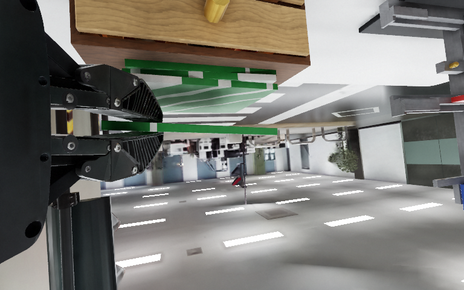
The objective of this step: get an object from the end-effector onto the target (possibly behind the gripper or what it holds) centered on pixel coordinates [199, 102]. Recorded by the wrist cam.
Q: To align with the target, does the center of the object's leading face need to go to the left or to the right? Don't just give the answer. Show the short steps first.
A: Leading end at (189, 125), target at (199, 102)
Gap along the axis ≈ 32.4 mm
Pushed straight on, it lands at (187, 96)
Its miss has a component of 11.5 px to the left
Scale that way ≈ 0.86 px/mm
Offset = 11.5 / 0.86 = 13.4 mm
=> Right
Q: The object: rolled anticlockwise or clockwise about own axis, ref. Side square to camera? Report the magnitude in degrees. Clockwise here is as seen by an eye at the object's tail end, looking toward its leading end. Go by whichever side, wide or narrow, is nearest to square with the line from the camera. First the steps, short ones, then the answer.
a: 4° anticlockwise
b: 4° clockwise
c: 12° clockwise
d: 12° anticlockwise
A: Across its leading end, its midline runs from (112, 122) to (249, 128)
Square to the camera, that would run from (116, 122) to (254, 128)
So it's rolled about 12° clockwise
=> c
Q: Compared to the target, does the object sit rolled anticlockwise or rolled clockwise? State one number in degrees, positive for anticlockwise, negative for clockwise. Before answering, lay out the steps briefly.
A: Across its leading end, its midline runs from (112, 122) to (249, 128)
Matched to the target, that would run from (112, 122) to (249, 128)
So it's rolled about 0°
=> 0
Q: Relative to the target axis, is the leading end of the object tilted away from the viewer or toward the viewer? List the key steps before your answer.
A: If it were straight, the object would be seen about 81° from end-on
It's seen about 89° from end-on
Its tail end leans 89 - 81 = 8° away from the viewer, so its leading end points toward the viewer
=> Toward
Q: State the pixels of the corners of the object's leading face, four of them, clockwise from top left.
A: (101, 120), (277, 128), (230, 128), (118, 123)
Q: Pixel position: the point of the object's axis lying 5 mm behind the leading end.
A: (189, 130)
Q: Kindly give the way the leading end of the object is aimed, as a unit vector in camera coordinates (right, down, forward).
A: [0.03, -1.00, -0.06]
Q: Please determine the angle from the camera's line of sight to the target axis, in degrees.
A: 75°
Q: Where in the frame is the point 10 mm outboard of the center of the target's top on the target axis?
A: (200, 110)
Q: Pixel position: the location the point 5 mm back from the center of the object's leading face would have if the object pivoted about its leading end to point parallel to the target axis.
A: (189, 130)
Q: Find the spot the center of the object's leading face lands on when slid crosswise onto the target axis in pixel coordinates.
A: (201, 128)
